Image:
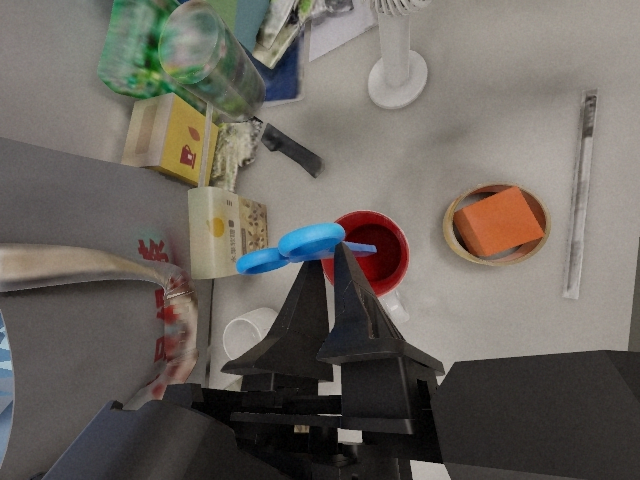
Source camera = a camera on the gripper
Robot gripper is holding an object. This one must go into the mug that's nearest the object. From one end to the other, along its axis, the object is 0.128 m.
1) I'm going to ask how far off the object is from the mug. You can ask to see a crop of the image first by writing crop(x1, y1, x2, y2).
crop(270, 140, 490, 360)
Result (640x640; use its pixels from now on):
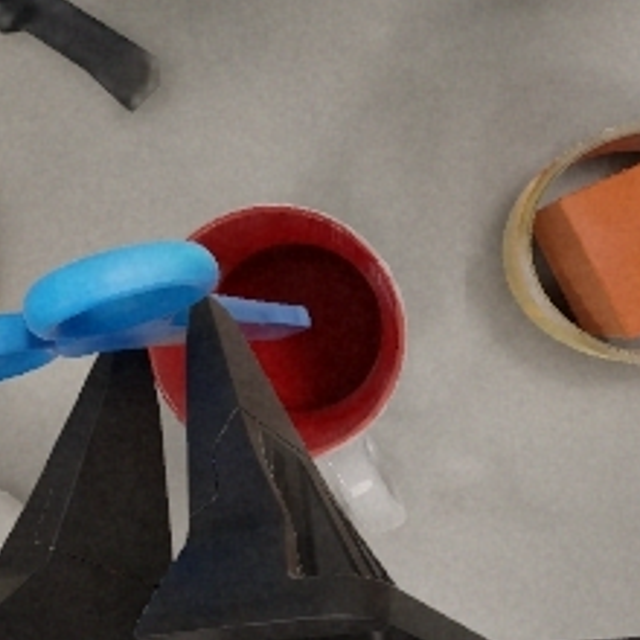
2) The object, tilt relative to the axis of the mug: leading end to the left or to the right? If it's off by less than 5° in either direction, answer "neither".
right
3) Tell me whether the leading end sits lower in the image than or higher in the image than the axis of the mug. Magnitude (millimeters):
3.3 mm higher
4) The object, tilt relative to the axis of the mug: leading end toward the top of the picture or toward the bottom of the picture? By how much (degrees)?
1° down
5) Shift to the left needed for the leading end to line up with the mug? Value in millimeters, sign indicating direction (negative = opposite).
8.5
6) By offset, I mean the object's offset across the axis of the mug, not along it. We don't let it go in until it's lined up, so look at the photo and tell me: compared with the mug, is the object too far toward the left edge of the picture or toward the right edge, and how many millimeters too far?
Toward the right edge, 8.5 mm
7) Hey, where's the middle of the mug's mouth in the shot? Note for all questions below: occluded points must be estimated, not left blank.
(267, 333)
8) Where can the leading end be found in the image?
(295, 323)
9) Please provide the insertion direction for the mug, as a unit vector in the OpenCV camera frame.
[0.30, 0.03, 0.95]
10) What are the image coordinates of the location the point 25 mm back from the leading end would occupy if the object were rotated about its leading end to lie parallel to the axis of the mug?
(287, 325)
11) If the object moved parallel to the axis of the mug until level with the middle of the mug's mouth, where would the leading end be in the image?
(295, 323)
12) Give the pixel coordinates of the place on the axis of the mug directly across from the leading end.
(267, 333)
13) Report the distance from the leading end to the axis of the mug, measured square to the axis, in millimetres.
9.2
